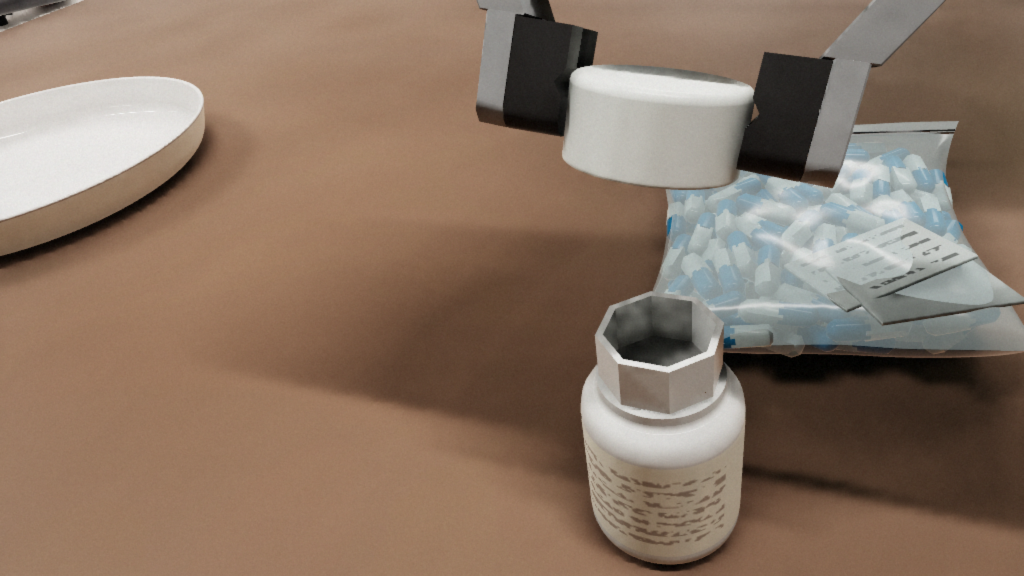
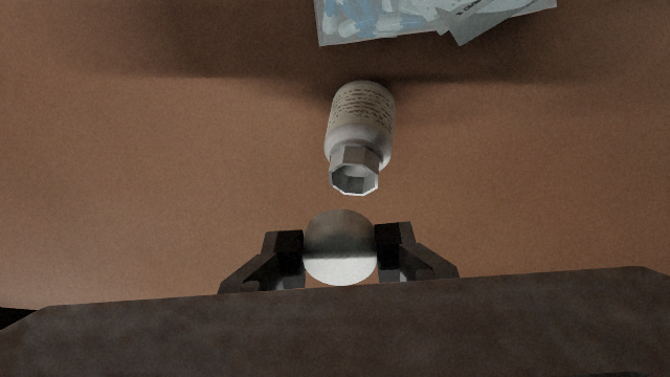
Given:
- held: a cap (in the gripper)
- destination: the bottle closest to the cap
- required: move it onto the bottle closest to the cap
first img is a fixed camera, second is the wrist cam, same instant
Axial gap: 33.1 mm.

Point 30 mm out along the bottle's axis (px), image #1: [654, 190]
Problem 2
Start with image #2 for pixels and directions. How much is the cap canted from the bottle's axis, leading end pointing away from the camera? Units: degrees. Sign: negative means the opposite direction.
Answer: 16
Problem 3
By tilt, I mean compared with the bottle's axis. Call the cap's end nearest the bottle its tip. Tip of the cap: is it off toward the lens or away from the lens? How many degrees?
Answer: Away from the lens, 16°
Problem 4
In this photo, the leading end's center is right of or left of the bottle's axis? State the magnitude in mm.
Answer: 2.0 mm left
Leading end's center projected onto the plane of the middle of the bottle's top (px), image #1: [654, 318]
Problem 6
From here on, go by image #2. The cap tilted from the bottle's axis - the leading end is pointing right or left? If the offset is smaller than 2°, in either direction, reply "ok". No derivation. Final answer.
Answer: Left
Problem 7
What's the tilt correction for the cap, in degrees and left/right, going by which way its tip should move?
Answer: 5° right
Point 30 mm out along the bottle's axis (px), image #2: [345, 234]
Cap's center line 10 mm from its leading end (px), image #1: [658, 104]
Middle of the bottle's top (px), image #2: [353, 180]
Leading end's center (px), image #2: [340, 236]
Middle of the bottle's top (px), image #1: [658, 329]
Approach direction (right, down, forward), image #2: [0.13, -0.78, 0.62]
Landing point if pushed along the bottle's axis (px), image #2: [349, 175]
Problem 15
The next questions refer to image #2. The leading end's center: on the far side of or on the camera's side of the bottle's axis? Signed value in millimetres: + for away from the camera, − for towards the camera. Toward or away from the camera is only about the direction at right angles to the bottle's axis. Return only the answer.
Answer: -2.8
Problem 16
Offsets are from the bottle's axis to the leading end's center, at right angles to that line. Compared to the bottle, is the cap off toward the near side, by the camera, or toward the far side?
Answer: Toward the near side, 2.8 mm.
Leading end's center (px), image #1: [649, 164]
